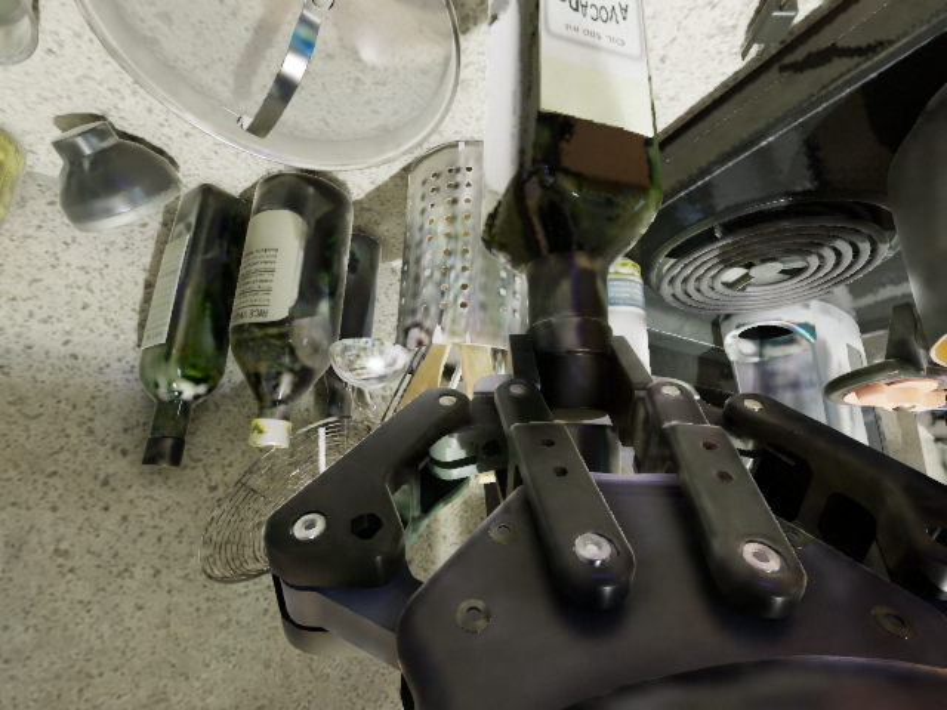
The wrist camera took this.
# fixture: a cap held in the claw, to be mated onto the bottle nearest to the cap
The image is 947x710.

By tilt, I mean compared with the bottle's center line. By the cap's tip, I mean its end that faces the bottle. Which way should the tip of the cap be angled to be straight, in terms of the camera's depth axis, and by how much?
Away from the camera, 4°
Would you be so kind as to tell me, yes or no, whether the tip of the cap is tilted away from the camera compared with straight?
No
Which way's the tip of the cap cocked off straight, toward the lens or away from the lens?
Toward
